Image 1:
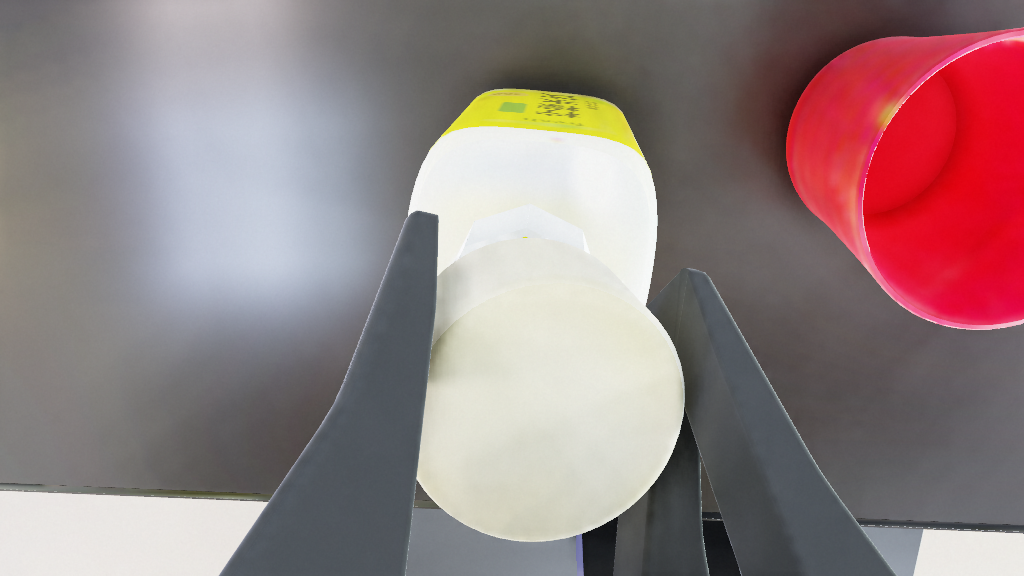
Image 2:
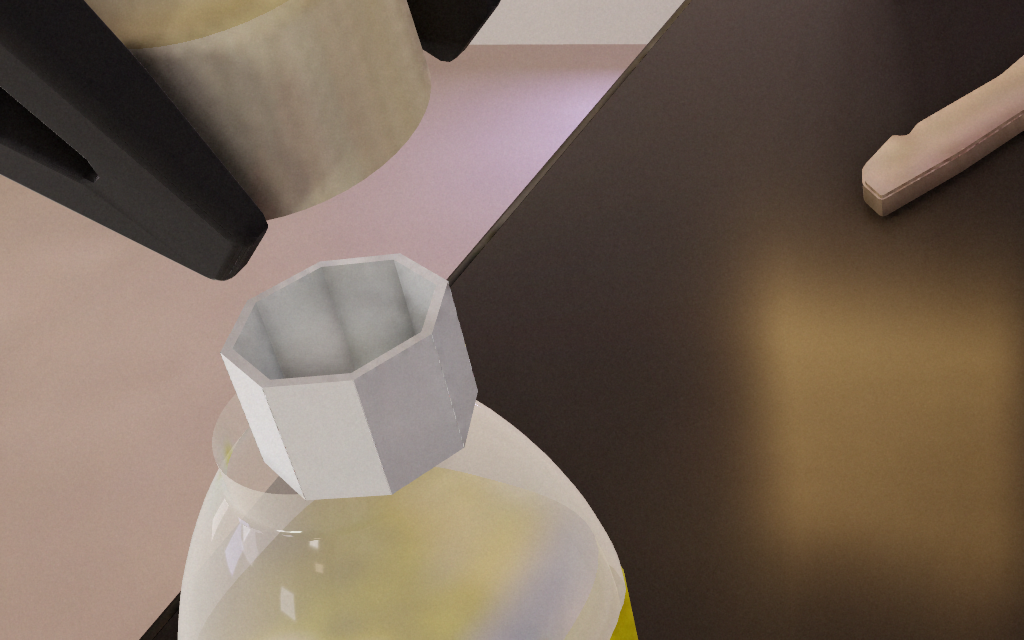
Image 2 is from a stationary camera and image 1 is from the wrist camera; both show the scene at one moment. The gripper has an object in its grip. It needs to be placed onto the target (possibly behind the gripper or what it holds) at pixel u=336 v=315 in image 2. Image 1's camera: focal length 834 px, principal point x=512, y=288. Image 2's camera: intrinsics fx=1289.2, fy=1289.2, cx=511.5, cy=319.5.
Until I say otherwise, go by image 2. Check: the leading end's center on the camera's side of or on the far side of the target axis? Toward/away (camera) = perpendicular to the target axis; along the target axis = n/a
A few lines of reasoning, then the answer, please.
Image 2: leading end at x=280, y=117, target at x=336, y=315
Image 1: leading end at x=523, y=356, target at x=519, y=307
Let g be the gap along the axis, d the offset away from image 2's camera, and s the offset to the right in image 2
s ≈ 1.1 mm
In image 2 it looks 22.0 mm out along the axis: 0.86 g + 0.52 d = 22.0
In image 1 it looks 1.5 mm across the axis (right is positive): -0.66 d - 0.75 s = 1.5
Solving: g = 27.7 mm, d = -3.5 mm
Answer: camera's side
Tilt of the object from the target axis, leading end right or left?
right
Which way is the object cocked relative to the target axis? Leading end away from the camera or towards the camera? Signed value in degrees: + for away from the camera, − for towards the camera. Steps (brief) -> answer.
Leading end at x=280, y=117
10 mm back along its center line: x=245, y=39
If it were straight, that would be at x=250, y=29
The difference has a component of 5.7 px towards the camera
At about 3.22 px/mm, that's 5.7 / 3.22 = 1.8 mm
Its back end leans asin(1.8 / 10) = 10° that way, so its leading end points away from the camera
Answer: 10
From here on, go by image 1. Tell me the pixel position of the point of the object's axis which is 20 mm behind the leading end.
x=548, y=416
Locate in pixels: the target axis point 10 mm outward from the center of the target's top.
x=516, y=329
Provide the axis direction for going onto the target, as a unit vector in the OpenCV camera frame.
[0.05, -0.33, 0.94]
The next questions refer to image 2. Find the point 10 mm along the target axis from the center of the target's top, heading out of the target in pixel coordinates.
x=312, y=246
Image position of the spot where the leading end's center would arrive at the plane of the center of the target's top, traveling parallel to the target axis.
x=350, y=327
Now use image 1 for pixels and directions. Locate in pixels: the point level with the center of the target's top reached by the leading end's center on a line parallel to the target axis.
x=530, y=290
